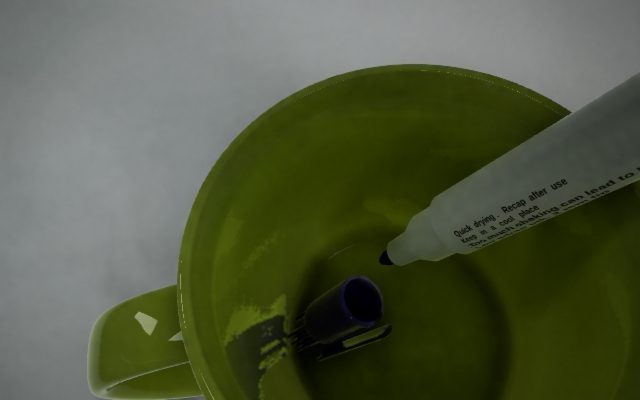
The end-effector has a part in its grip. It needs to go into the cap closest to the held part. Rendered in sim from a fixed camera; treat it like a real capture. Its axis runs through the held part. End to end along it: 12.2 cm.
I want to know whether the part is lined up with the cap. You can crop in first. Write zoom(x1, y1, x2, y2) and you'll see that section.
zoom(340, 200, 480, 340)
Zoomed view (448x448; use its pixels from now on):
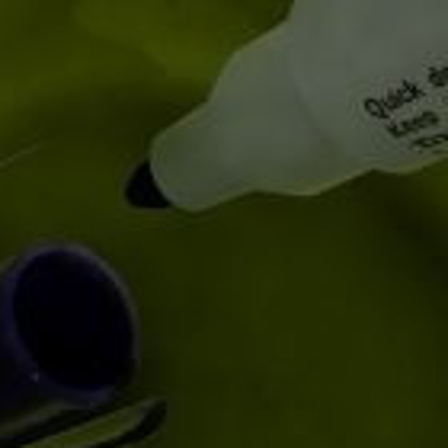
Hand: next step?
Swing the part's back end 4° up in the image, pivoting on its leading end. Move the part 7 mm down in the image and 3 mm towards the camera. Then guide it straight in.
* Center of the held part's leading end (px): x=130, y=197
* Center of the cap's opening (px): x=74, y=319
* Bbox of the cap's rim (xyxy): [13, 251, 133, 390]
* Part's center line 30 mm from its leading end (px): x=381, y=66
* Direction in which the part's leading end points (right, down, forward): [-0.49, 0.43, 0.76]
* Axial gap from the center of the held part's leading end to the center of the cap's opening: 11 mm
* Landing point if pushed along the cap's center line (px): x=61, y=241
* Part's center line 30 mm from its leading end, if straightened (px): x=373, y=40
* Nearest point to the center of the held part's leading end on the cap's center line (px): x=146, y=278
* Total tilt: 4°
